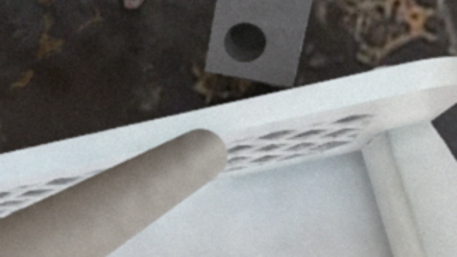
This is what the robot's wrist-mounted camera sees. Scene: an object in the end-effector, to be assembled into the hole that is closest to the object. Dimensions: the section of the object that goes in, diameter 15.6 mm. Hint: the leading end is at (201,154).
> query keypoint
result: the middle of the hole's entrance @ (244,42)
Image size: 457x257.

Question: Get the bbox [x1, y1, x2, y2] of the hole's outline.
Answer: [224, 22, 266, 62]
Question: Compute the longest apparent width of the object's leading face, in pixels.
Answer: 53
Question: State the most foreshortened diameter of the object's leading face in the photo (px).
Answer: 50
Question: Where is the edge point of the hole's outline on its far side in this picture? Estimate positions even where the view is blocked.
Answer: (236,60)
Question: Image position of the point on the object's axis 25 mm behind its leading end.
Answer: (176,168)
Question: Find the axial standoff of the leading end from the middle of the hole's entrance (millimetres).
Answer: 122
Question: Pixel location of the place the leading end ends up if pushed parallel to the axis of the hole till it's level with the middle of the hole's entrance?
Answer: (250,49)
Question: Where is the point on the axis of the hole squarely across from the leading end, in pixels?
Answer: (193,144)
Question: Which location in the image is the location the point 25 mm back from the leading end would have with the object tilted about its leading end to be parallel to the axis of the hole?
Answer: (185,188)
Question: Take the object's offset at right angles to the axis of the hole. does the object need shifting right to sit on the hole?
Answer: no
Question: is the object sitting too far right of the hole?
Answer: yes
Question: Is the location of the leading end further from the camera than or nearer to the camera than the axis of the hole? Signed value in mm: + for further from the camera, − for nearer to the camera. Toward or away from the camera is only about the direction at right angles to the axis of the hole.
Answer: +2
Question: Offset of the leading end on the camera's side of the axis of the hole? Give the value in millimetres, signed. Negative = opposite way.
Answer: -2
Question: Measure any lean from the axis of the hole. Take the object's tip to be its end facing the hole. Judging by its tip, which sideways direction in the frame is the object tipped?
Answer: Right
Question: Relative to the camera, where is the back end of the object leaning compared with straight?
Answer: Toward the camera
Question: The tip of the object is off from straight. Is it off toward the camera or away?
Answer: away
